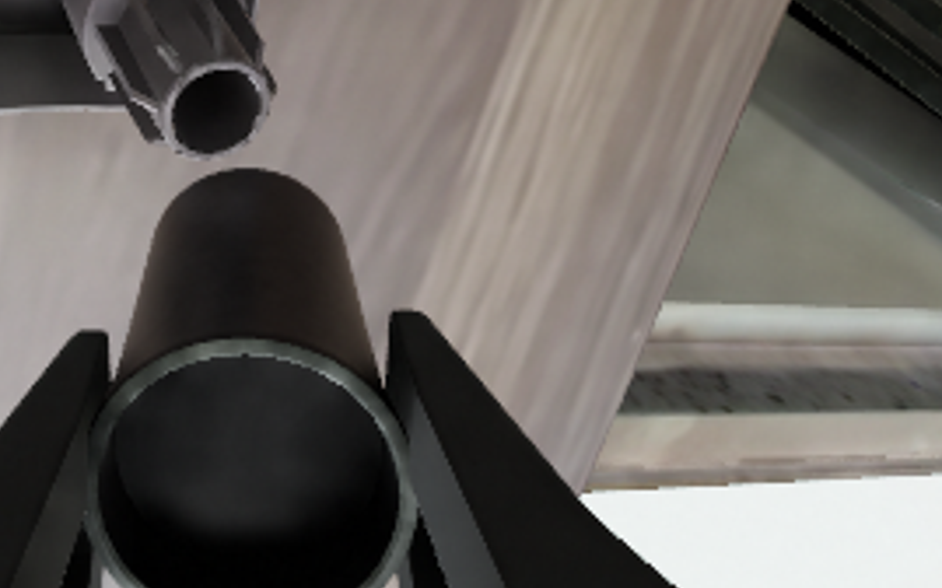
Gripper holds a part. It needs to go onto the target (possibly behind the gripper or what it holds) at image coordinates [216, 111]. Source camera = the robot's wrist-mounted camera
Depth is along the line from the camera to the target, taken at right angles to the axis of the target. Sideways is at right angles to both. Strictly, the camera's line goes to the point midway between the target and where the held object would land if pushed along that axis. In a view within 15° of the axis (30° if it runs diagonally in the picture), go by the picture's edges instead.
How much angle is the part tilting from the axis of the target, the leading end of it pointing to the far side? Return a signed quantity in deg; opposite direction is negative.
19
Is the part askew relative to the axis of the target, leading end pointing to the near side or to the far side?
far side
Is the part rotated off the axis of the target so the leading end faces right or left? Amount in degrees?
13° right
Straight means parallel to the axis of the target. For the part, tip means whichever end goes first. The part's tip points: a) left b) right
b
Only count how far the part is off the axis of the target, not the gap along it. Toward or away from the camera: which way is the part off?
Away from the camera
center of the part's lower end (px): (248, 254)
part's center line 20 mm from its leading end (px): (247, 353)
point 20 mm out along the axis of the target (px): (276, 209)
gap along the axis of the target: 11 mm
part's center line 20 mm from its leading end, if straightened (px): (316, 380)
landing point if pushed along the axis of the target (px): (216, 196)
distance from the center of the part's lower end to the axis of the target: 12 mm
